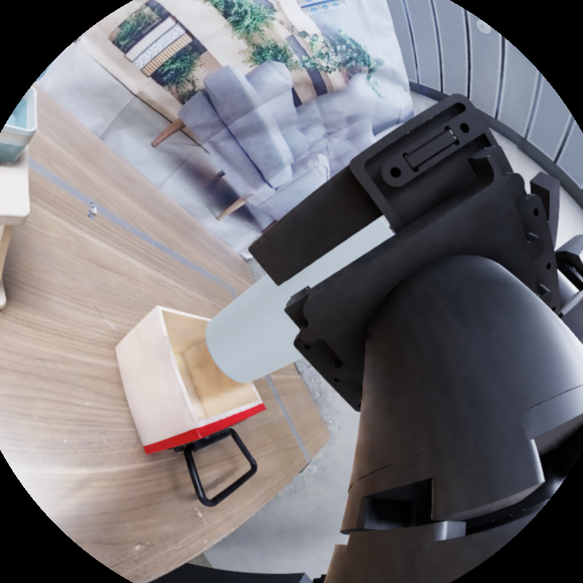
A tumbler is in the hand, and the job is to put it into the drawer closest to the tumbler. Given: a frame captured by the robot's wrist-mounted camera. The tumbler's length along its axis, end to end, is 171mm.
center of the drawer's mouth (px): (213, 361)
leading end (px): (231, 349)
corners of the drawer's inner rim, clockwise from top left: (161, 309), (224, 324), (258, 400), (198, 421)
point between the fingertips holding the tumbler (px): (354, 280)
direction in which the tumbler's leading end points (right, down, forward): [-0.81, 0.54, 0.21]
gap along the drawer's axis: 23 mm
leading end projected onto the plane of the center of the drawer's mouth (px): (215, 359)
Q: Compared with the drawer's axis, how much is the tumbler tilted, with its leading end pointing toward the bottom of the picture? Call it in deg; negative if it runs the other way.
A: 0
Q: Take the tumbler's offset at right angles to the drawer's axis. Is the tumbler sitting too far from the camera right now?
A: Yes
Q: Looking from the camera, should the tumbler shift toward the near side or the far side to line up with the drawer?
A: Near side
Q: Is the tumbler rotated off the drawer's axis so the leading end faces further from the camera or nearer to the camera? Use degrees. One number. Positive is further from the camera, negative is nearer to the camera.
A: 4
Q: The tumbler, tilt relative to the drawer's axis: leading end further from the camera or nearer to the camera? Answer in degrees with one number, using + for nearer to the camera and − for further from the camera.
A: -4
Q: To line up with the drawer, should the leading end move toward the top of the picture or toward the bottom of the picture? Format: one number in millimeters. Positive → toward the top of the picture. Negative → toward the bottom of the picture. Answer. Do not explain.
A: 0
